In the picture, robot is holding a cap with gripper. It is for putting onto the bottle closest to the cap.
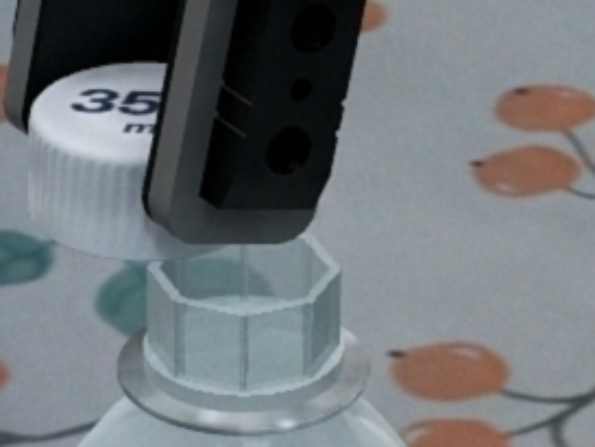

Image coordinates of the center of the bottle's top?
(244, 267)
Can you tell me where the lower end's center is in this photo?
(145, 210)
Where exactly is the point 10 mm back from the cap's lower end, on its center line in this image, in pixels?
(145, 139)
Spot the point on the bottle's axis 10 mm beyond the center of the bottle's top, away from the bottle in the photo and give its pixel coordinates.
(244, 198)
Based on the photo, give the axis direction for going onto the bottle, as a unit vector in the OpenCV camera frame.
[-0.04, 0.87, 0.49]
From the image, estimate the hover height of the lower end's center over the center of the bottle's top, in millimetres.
3.0
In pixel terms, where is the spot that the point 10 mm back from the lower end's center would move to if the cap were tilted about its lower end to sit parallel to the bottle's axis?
(145, 141)
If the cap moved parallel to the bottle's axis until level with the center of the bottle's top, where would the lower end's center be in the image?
(145, 230)
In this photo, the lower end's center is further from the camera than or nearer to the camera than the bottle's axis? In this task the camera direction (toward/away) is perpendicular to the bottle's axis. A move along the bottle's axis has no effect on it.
further
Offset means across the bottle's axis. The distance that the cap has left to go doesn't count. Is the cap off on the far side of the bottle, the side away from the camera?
Yes
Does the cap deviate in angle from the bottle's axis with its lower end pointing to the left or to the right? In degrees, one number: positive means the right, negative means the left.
-0.2
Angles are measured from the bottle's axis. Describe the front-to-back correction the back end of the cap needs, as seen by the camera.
Leaning toward the camera
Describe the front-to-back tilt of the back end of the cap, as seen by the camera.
Leaning away from the camera
